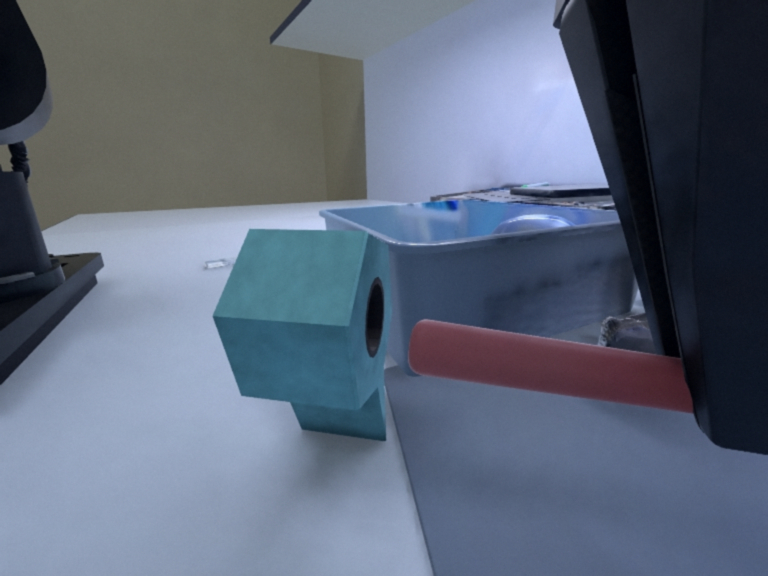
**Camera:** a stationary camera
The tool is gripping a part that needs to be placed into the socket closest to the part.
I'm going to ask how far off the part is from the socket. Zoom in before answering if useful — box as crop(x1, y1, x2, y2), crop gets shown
crop(300, 220, 580, 500)
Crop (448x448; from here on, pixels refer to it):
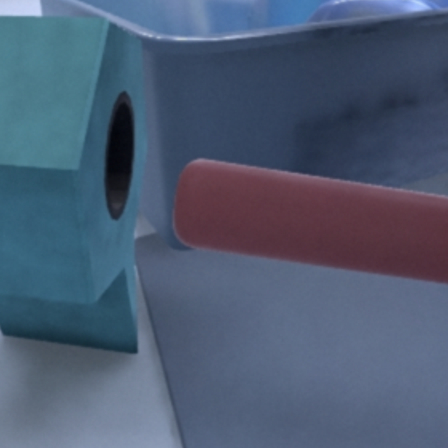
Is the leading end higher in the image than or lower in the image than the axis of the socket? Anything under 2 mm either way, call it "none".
lower
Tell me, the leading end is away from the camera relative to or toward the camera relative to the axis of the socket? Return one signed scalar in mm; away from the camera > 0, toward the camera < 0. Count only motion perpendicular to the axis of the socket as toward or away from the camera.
-5
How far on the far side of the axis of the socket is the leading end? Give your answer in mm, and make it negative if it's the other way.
-5
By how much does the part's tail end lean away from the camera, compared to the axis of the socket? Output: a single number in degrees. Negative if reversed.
-1
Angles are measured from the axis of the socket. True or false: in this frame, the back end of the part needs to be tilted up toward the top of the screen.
True
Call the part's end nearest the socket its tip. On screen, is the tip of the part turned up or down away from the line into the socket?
up
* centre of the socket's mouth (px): [121, 155]
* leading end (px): [177, 200]
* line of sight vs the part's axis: 83°
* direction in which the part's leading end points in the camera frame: [-0.97, -0.12, 0.22]
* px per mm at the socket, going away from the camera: 1.5
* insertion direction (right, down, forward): [-0.98, -0.05, 0.21]
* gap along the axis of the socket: 9 mm
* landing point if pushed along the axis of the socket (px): [109, 194]
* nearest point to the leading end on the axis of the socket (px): [184, 159]
